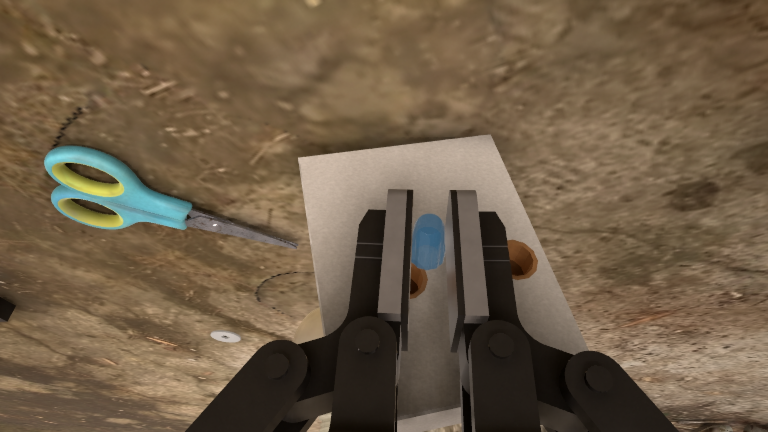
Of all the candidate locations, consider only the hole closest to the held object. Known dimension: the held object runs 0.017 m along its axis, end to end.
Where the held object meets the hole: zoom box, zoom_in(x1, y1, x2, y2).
zoom_in(360, 200, 500, 340)
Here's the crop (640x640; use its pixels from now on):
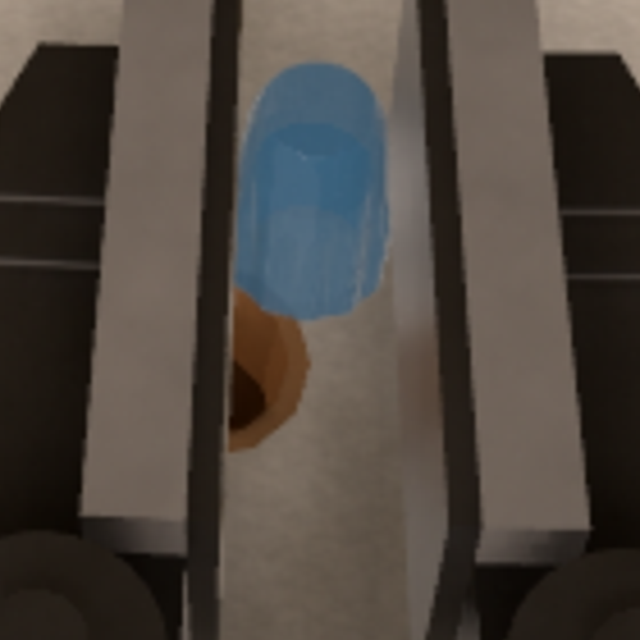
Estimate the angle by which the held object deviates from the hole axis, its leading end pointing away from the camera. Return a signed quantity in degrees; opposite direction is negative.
-1
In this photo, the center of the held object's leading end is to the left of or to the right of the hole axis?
right
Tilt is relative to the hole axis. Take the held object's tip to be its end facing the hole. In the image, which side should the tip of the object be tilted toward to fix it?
Left
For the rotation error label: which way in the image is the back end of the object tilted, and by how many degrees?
Left, 5°
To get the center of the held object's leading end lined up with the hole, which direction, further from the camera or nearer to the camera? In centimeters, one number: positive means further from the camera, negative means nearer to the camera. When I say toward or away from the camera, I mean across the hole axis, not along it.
-0.6
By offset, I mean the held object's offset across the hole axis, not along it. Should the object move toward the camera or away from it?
toward
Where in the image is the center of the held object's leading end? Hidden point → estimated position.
[306, 253]
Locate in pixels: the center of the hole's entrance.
[201, 355]
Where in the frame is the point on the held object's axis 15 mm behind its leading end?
[317, 126]
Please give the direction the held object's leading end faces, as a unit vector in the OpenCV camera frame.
[0.03, 0.60, 0.80]
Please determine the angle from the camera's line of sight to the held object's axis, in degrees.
32°
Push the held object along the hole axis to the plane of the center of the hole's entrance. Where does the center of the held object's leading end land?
[293, 300]
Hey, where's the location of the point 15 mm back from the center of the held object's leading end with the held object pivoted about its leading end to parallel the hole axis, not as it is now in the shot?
[336, 135]
